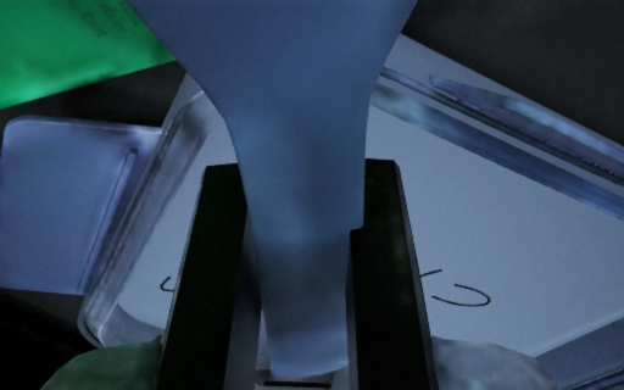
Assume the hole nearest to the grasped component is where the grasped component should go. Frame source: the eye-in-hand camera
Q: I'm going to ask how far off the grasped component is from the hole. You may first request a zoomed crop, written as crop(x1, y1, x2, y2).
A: crop(230, 200, 420, 390)
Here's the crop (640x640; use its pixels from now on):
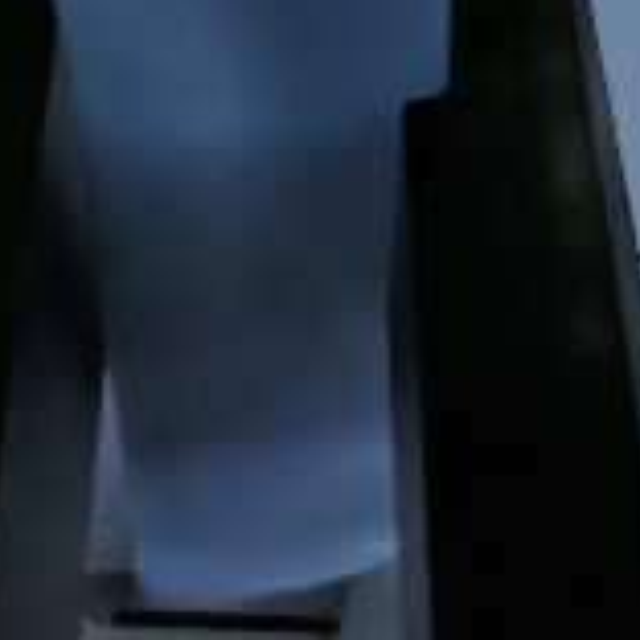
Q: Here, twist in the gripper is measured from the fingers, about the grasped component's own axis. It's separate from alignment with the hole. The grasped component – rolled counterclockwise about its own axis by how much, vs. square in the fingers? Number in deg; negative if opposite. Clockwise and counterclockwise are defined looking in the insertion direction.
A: 10
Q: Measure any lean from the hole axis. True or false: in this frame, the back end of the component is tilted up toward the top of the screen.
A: True
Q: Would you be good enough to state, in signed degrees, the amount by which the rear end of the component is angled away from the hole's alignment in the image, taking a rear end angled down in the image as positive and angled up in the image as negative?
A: -5°
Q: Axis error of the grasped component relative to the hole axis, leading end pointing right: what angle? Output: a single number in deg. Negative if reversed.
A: 0
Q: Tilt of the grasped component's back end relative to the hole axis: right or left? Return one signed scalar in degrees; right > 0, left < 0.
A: 0
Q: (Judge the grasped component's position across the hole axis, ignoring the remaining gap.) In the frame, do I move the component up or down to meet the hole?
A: down
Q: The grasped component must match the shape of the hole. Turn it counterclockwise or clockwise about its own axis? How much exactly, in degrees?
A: 12° clockwise
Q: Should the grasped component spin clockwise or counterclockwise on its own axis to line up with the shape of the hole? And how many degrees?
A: 12° clockwise
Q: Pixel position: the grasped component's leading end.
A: x=278, y=574
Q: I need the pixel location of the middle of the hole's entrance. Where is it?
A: x=214, y=601
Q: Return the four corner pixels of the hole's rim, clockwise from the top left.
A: x=84, y=568, x=348, y=578, x=347, y=635, x=80, y=625
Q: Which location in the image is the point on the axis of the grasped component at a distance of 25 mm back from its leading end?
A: x=270, y=480
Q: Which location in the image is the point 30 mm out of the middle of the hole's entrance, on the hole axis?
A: x=195, y=541
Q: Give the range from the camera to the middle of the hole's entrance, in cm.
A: 15.5 cm
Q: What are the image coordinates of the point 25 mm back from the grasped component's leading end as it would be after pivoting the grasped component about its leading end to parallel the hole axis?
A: x=273, y=517
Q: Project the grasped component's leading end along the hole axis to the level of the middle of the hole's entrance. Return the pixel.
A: x=279, y=589
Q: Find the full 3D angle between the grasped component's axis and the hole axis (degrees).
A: 5
